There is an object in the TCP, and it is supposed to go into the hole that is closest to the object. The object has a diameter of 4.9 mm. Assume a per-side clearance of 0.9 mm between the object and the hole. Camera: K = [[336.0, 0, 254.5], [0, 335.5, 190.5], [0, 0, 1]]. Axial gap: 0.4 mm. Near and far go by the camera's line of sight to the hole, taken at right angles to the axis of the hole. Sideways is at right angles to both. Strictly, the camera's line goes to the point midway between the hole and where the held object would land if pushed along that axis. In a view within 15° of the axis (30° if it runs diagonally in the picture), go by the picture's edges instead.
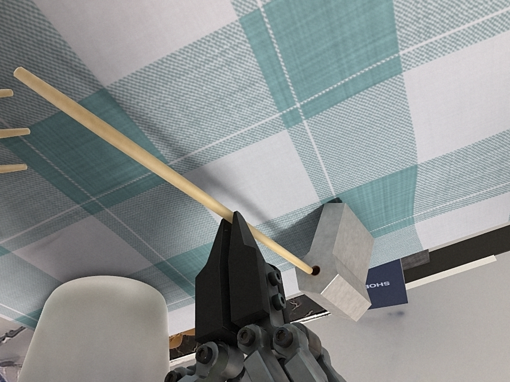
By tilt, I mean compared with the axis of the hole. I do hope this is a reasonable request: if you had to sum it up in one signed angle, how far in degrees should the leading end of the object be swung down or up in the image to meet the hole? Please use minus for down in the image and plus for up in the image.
-2°

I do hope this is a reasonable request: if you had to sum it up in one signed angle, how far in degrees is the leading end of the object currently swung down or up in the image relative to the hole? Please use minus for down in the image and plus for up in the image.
+2°

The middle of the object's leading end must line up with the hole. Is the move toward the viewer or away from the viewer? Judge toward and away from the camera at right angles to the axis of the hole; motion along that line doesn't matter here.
toward

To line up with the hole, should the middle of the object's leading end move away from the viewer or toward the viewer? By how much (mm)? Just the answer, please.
3.3 mm toward

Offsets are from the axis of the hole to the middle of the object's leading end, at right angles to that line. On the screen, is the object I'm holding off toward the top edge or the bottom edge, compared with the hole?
bottom

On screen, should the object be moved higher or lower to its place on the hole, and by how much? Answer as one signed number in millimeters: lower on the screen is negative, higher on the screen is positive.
+2.5 mm

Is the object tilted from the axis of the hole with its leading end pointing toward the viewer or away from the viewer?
away

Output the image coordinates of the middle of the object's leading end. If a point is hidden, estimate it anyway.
[309, 270]

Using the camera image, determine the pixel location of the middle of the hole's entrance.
[315, 270]

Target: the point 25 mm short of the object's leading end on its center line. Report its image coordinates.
[295, 260]

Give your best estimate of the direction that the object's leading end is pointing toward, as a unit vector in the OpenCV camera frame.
[0.50, 0.44, 0.75]

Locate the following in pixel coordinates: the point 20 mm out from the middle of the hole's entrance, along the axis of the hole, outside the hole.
[301, 258]

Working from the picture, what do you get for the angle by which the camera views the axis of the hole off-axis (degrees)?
36

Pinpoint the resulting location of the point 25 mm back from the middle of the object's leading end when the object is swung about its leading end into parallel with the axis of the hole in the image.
[291, 255]

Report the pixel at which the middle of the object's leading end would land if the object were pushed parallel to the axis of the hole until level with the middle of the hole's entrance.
[310, 270]

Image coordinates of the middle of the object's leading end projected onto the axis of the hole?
[315, 270]
